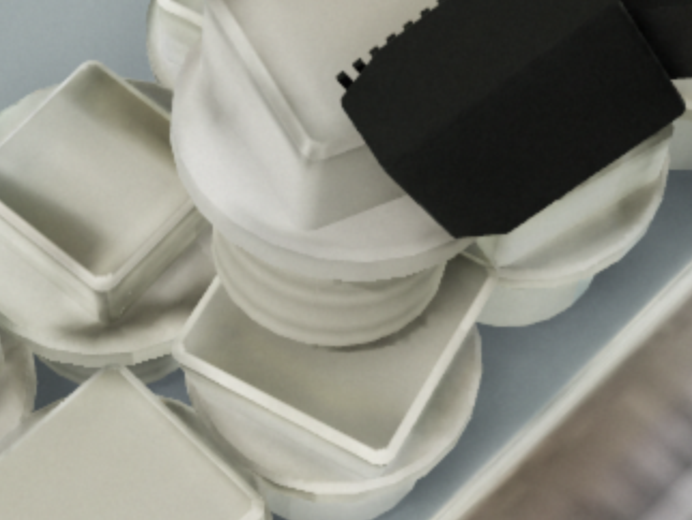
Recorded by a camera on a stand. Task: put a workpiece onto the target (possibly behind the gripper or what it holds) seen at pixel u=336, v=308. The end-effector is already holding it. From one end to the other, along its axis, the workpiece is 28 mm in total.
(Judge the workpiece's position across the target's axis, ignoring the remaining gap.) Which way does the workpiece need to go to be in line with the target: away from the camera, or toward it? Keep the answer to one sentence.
It needs to go toward the camera.

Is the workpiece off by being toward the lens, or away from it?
Away from the lens, 4.1 mm.

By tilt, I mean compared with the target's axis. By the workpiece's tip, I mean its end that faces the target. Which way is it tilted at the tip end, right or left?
left

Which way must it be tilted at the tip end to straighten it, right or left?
right

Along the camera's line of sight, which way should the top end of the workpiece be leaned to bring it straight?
Toward the camera

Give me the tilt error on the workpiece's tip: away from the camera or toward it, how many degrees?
Toward the camera, 7°
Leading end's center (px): [327, 253]
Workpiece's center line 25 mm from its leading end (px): [357, 59]
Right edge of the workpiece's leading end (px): [444, 263]
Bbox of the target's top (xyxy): [163, 158, 506, 467]
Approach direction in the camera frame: [0.00, 0.38, 0.92]
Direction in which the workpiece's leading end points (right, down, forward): [-0.07, 0.49, 0.87]
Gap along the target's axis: 0.0019 m
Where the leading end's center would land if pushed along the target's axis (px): [327, 264]
